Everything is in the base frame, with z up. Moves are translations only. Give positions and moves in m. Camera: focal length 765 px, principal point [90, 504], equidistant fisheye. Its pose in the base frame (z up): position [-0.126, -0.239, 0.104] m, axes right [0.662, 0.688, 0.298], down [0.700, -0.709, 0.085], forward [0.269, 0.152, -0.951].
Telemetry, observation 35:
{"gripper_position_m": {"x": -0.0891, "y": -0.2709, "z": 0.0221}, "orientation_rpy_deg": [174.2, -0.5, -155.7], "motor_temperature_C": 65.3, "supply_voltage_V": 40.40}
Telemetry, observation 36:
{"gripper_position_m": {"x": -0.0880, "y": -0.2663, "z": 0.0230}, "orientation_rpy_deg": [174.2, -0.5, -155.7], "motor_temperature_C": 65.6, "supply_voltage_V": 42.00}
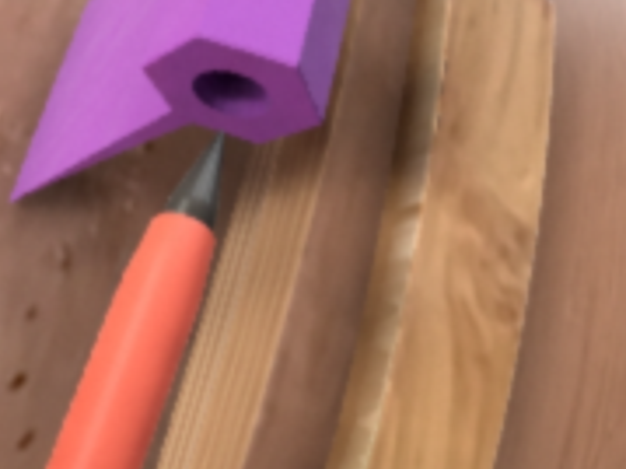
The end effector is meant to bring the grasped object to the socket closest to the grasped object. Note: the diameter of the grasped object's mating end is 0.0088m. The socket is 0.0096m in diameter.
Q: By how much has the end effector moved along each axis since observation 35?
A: {"x": 0.0011, "y": 0.0046, "z": 0.0009}
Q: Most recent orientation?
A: [174.2, -0.5, -155.7]
